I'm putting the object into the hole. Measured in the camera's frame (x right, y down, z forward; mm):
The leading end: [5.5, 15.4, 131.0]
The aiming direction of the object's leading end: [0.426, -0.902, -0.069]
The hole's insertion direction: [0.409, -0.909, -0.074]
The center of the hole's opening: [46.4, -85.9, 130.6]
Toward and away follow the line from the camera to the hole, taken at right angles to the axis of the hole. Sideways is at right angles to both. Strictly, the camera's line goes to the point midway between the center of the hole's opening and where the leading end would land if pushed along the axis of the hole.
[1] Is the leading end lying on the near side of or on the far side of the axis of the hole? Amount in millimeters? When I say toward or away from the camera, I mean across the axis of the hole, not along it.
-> 7.4 mm to the near side
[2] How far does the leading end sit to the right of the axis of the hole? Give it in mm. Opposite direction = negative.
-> 4.8
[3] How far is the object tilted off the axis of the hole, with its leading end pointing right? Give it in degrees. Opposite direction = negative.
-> 1.0
